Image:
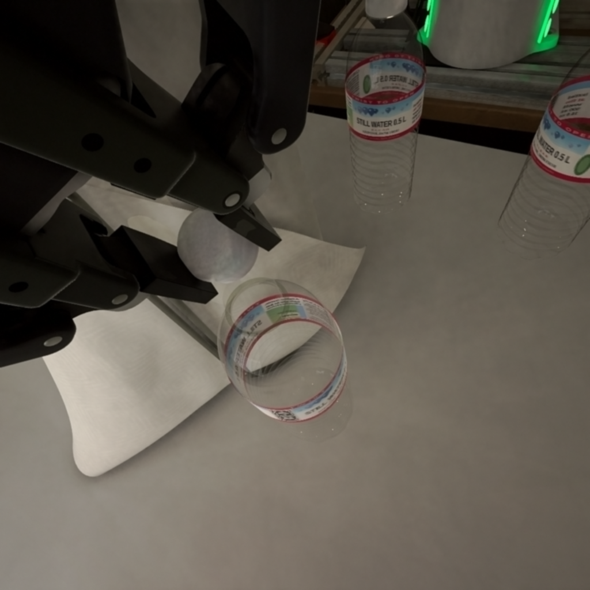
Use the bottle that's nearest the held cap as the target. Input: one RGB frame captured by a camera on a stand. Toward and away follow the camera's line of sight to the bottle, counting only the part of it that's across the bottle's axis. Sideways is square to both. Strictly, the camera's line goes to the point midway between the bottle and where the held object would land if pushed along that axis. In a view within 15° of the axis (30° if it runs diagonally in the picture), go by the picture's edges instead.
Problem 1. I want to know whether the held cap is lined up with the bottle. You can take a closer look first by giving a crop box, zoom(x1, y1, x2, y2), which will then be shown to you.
zoom(130, 180, 300, 350)
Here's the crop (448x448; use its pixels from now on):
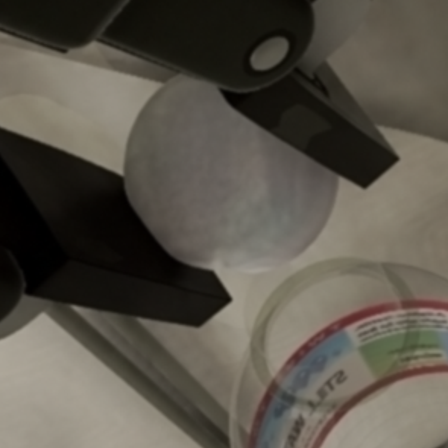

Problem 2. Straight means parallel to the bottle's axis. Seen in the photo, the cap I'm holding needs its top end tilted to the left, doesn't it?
No

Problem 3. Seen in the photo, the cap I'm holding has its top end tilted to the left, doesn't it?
Yes

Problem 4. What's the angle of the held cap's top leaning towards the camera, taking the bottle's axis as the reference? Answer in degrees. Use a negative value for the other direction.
24

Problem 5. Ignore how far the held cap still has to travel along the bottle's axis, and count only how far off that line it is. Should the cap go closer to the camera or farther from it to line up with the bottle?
Closer

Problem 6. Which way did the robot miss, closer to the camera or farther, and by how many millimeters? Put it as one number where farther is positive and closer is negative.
+15 mm

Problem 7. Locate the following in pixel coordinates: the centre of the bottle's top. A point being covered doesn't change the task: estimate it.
(314, 298)

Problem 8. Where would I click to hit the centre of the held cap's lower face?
(247, 176)

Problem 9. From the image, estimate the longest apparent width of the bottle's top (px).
150 px

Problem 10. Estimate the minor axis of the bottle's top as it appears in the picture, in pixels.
122 px

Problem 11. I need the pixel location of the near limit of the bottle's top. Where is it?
(347, 353)

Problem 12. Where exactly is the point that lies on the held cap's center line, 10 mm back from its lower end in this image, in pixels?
(216, 166)

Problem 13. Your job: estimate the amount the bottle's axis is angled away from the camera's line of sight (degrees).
35°

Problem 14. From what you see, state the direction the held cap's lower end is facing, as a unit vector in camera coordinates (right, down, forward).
[0.23, 0.00, 0.97]

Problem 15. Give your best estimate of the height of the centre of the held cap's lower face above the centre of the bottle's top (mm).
14 mm

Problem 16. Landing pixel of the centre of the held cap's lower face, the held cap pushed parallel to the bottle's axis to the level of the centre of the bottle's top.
(279, 229)
